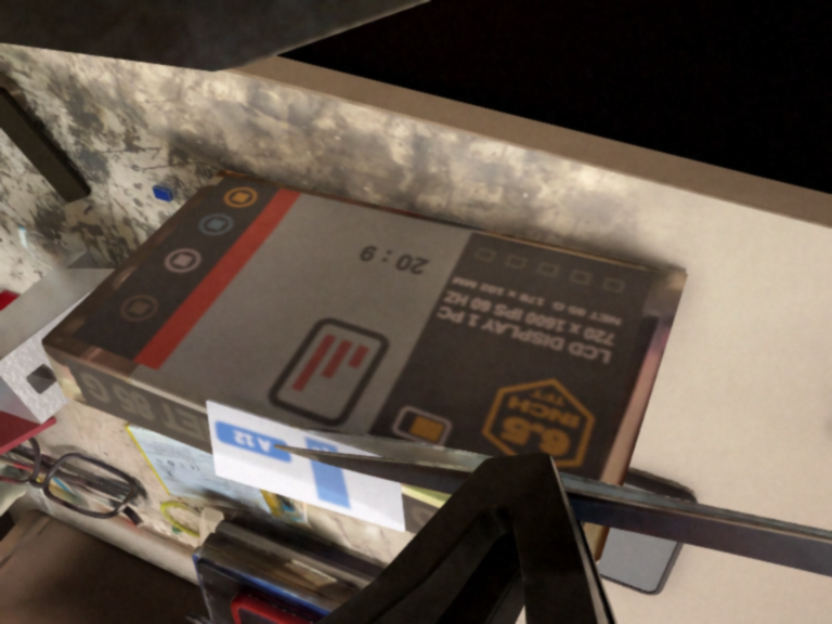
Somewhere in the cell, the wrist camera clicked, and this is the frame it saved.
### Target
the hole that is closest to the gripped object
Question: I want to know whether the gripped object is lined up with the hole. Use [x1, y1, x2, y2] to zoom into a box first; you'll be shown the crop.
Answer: [0, 174, 450, 624]
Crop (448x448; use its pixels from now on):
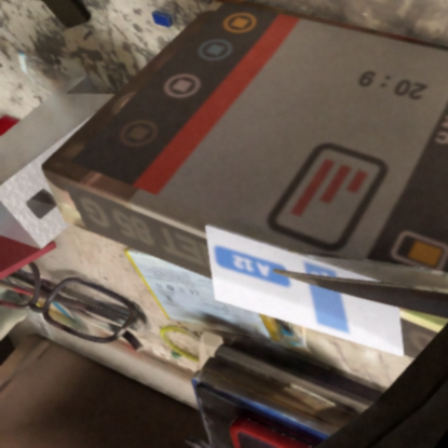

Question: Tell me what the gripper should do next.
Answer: Roll the gripped object 6.6° clockwise, as seen from its rear end. Move the gripped object 3.8 mm closer to the camera. Then guide it straight in.

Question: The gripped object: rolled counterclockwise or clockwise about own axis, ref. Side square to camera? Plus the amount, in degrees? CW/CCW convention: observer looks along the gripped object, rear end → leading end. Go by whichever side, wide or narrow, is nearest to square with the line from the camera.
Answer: Clockwise, 29.2°
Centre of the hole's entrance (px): (42, 203)
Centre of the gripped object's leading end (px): (281, 260)
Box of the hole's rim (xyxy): [26, 188, 56, 218]
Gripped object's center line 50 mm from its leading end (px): (417, 289)
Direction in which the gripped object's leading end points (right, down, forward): [-0.73, -0.02, 0.68]
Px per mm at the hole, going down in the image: 2.6
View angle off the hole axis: 22.2°
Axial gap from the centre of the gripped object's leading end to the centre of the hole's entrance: 151.1 mm
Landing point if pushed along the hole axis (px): (51, 204)
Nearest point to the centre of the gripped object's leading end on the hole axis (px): (270, 259)
